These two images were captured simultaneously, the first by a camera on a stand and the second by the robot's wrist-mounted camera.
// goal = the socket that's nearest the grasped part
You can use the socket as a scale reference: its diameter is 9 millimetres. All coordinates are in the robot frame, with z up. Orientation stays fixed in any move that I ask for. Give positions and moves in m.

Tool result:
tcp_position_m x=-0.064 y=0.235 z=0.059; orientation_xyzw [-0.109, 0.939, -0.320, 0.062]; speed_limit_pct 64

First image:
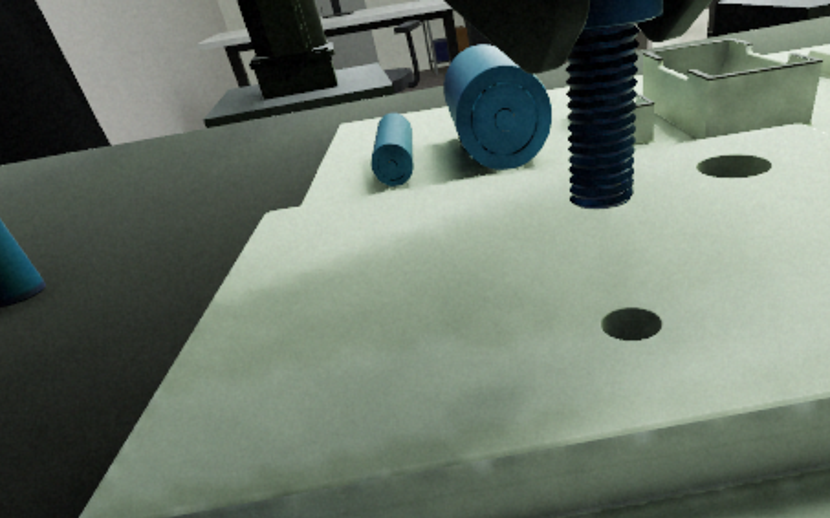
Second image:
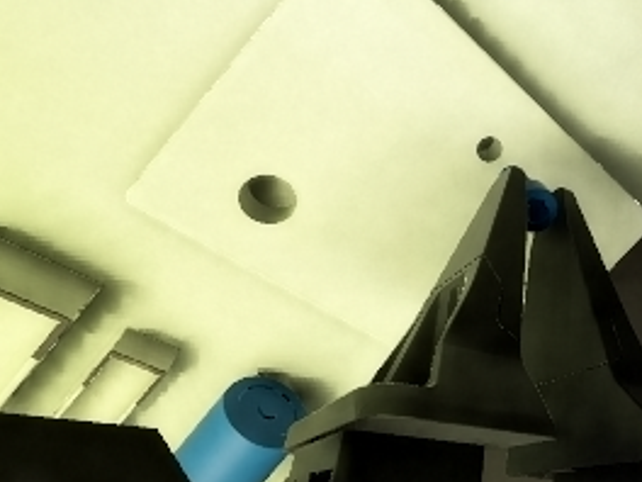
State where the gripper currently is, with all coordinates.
x=-0.064 y=0.235 z=0.059
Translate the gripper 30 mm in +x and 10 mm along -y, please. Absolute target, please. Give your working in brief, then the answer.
Now at x=-0.064 y=0.235 z=0.059
Move by x=0.030 y=-0.010 z=0.000
x: -0.064 + 0.030 = -0.034
y: 0.235 - 0.010 = 0.225
z: 0.059 + 0.000 = 0.059
Answer: x=-0.034 y=0.225 z=0.059
